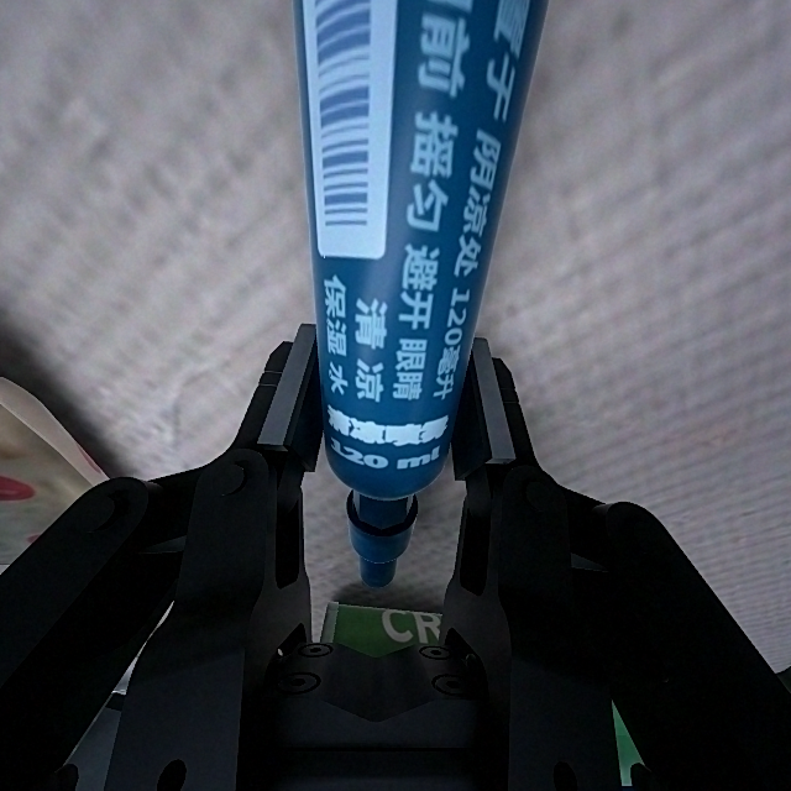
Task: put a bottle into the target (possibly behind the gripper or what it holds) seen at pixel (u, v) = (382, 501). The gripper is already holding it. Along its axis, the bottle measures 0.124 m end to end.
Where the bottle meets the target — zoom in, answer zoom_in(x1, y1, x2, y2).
zoom_in(210, 320, 550, 660)
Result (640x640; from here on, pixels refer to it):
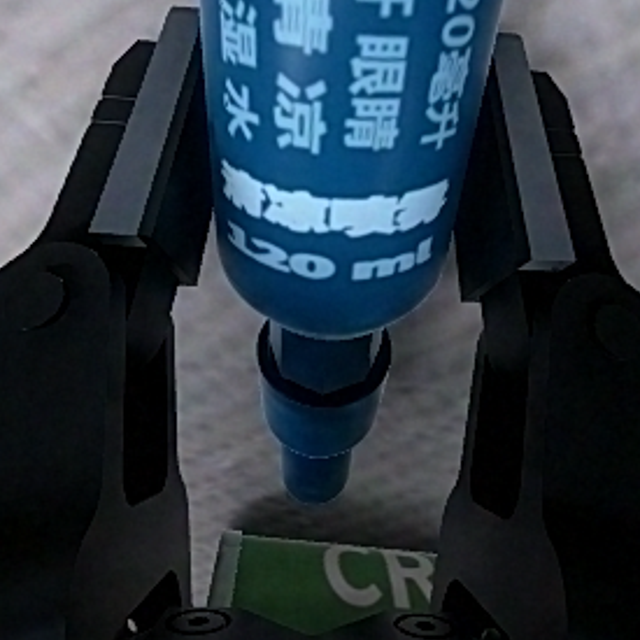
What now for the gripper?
Move the bottle 1.7 mm away from the camera. Then slide it straight in.
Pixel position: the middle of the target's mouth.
(325, 342)
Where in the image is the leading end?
(325, 342)
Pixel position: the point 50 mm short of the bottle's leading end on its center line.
(342, 116)
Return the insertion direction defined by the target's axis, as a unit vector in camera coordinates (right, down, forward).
[-0.08, 0.89, 0.44]
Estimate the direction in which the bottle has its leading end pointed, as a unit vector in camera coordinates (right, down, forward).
[-0.07, 0.89, 0.45]
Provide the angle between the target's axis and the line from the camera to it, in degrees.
39 degrees
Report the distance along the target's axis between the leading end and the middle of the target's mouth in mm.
1.9 mm
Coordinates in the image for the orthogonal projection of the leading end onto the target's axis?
(325, 335)
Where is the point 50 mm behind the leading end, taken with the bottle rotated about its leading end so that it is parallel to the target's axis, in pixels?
(342, 115)
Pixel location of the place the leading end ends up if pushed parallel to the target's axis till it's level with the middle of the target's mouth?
(324, 348)
